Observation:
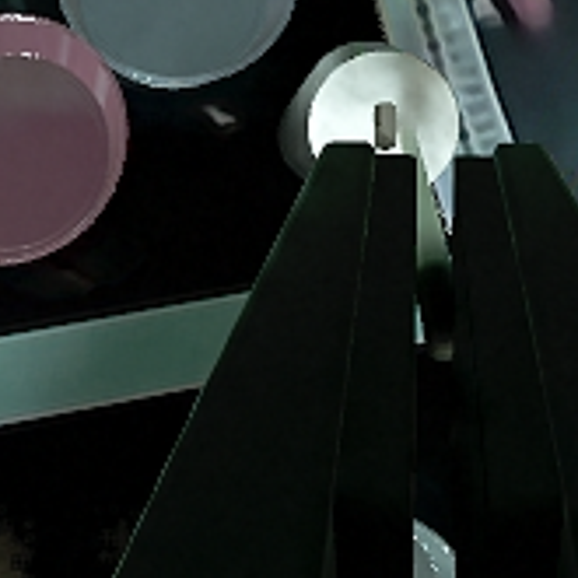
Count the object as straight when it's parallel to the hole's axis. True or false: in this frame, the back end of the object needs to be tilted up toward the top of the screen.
False
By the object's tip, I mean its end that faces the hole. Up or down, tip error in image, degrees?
Down 3°
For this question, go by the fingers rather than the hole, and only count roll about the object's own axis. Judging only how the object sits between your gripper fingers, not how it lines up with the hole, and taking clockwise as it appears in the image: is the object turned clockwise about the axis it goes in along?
No
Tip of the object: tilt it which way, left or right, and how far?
7° to the left
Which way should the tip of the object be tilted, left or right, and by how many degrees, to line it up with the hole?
Left, 7 degrees
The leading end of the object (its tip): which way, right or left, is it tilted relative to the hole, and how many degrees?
Right, 7°
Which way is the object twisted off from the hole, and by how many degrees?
Counterclockwise, 10°
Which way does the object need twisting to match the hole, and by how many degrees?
Clockwise, 10°
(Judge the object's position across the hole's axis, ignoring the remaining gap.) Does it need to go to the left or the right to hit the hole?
left
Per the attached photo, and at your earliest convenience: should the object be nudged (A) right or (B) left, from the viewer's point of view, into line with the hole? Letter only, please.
B
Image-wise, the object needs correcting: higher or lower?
Higher
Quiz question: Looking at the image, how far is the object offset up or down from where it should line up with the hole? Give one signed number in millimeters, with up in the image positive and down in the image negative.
-3.3 mm
